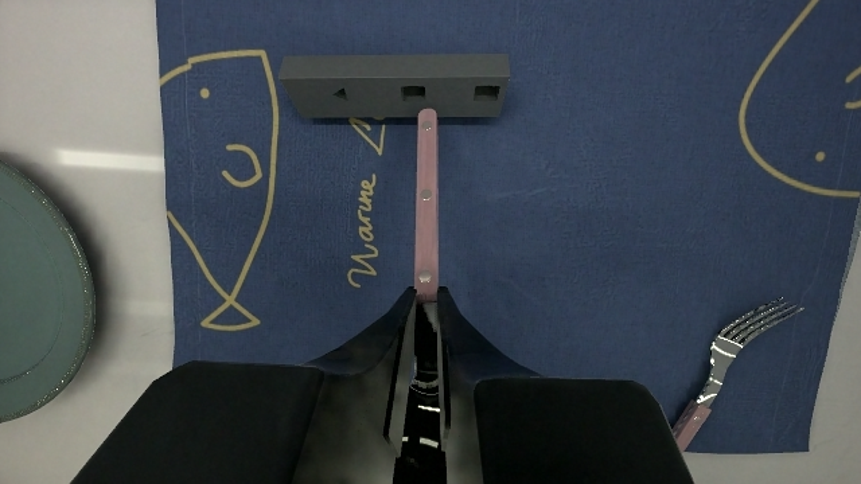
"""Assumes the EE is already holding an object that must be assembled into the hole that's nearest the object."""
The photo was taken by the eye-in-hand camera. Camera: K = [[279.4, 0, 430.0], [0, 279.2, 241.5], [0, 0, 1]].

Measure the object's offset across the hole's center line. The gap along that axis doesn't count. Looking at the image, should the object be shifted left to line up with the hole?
Yes

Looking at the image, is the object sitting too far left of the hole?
No

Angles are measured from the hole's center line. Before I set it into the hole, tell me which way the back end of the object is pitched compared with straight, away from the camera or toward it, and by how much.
Away from the camera by 2°
